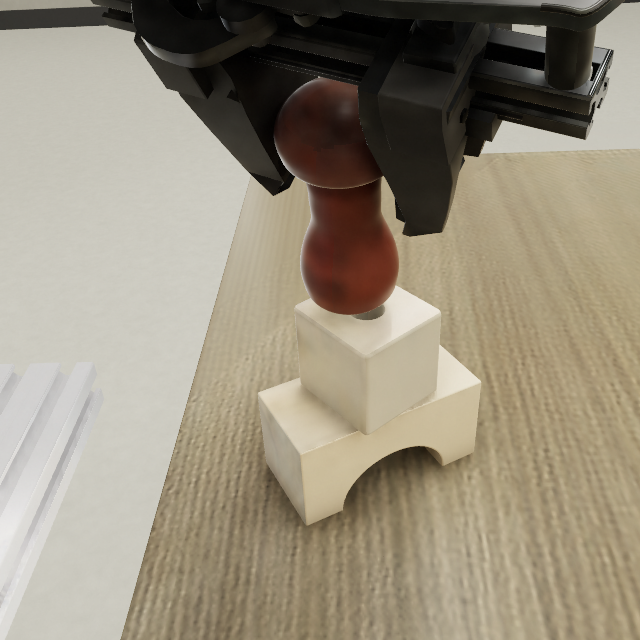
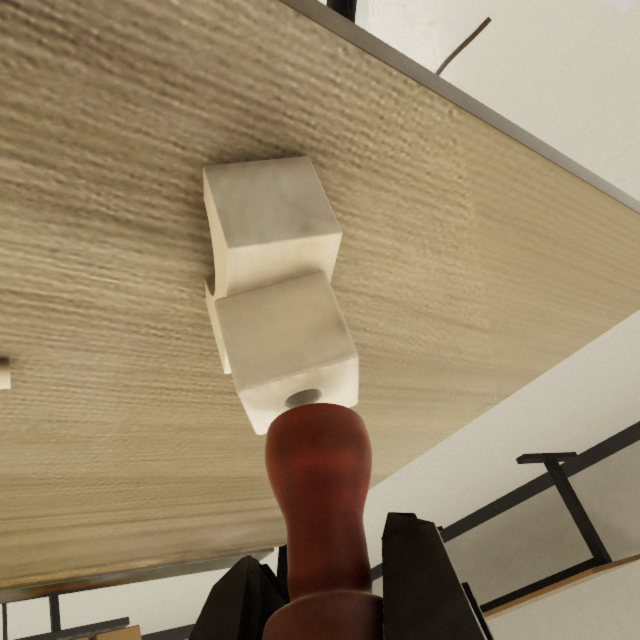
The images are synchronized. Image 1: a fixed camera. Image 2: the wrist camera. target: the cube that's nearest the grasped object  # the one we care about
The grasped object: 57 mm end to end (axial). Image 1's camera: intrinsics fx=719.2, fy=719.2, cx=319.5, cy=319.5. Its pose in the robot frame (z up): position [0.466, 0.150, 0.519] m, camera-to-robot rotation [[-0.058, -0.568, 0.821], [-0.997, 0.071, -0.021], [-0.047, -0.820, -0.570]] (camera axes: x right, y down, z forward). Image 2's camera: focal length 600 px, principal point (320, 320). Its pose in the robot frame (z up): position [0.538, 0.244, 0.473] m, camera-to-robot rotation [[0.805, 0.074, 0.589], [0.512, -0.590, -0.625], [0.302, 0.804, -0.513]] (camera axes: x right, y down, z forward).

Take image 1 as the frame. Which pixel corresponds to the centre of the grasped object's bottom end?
(350, 280)
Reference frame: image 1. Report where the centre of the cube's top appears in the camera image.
(367, 307)
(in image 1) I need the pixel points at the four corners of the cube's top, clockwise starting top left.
(291, 304), (369, 268), (445, 310), (364, 355)
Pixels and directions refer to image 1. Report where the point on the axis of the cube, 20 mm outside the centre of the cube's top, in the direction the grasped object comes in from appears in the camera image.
(366, 243)
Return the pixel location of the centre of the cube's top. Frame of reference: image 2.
(304, 400)
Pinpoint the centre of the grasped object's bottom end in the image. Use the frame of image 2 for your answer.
(316, 430)
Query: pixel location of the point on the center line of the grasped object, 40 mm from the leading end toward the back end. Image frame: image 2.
(332, 604)
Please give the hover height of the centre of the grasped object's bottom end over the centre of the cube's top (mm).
10.9 mm
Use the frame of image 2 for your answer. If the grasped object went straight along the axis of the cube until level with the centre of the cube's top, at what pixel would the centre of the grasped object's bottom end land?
(303, 391)
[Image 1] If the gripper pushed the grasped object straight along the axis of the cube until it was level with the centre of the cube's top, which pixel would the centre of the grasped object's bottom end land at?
(351, 315)
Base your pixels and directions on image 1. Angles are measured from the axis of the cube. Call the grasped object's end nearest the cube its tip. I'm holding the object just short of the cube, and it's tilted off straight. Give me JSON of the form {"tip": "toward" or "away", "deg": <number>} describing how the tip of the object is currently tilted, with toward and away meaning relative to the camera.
{"tip": "away", "deg": 17.0}
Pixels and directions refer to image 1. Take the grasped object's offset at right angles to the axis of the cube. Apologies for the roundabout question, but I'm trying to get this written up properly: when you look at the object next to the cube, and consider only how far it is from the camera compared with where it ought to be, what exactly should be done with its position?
Move it farther from the camera
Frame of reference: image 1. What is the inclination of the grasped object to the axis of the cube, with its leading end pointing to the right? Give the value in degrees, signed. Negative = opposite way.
+1.3
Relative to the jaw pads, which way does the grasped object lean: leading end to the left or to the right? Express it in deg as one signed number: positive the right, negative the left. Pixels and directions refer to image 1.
-1.6
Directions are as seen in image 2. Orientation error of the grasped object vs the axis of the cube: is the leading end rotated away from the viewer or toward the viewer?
Away
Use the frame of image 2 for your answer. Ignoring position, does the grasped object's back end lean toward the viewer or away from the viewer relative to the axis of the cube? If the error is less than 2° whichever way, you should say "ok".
Toward
